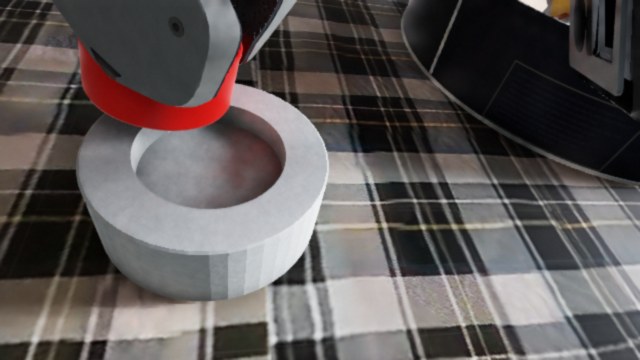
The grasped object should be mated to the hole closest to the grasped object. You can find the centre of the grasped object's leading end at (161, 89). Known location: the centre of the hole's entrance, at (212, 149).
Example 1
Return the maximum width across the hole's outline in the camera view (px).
156 px
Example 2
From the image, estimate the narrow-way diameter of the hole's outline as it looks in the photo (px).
106 px
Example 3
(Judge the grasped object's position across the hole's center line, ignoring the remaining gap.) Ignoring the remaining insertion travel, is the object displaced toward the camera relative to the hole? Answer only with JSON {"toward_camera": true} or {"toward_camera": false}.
{"toward_camera": false}
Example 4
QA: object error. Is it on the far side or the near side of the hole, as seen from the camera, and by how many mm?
Far side, 29.6 mm
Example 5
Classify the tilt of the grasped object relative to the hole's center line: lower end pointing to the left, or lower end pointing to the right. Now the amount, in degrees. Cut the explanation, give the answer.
left, 9°
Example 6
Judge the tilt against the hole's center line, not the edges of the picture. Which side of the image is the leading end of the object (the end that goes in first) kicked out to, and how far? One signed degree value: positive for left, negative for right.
9°
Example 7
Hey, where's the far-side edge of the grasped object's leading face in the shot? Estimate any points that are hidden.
(159, 55)
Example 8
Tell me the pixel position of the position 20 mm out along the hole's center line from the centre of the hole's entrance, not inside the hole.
(210, 104)
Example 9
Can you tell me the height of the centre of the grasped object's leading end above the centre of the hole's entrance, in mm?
4.4 mm
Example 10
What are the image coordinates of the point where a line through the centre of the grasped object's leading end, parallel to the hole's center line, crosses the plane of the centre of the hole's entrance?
(162, 99)
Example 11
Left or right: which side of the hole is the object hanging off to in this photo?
left
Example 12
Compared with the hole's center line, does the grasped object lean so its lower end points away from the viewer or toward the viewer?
toward
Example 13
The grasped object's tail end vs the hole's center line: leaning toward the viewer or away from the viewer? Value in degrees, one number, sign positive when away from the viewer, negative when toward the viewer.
3
